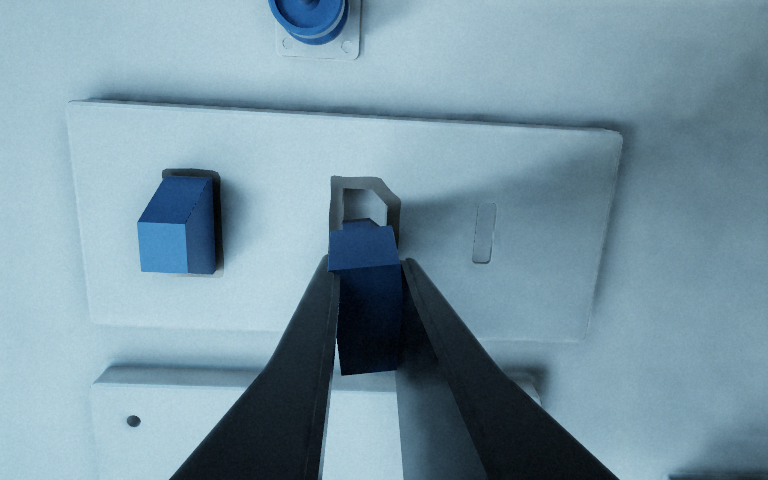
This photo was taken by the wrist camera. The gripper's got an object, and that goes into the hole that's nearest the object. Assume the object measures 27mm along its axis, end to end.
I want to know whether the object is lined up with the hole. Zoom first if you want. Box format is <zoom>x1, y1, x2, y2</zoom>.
<zoom>230, 140, 480, 390</zoom>
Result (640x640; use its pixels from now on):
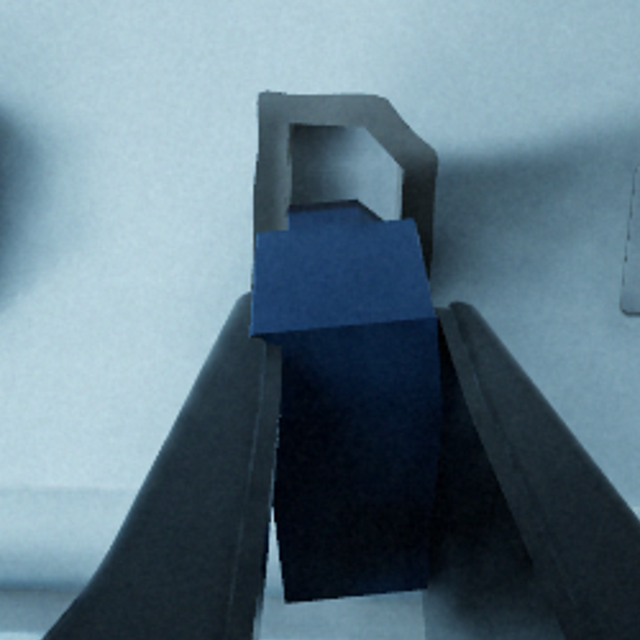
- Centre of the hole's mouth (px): (342, 231)
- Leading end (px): (343, 291)
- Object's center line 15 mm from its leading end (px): (350, 379)
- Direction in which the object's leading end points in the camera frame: [-0.07, -0.41, 0.91]
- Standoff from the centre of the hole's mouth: 4.0 mm
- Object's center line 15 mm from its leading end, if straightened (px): (342, 356)
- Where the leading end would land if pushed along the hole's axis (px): (343, 277)
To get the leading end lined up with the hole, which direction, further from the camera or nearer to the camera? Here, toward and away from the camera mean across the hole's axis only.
Nearer
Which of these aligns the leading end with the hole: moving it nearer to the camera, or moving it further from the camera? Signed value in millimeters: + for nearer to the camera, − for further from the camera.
4.2
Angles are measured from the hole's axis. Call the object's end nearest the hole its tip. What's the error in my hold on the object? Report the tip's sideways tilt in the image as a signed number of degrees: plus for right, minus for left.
-2°
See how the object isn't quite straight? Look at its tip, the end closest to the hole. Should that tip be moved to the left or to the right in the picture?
Right
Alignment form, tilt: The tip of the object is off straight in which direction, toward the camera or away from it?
The tip is off straight by 7° toward the camera.
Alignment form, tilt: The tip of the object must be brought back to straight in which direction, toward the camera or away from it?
The tip must be brought back 7° away from the camera.
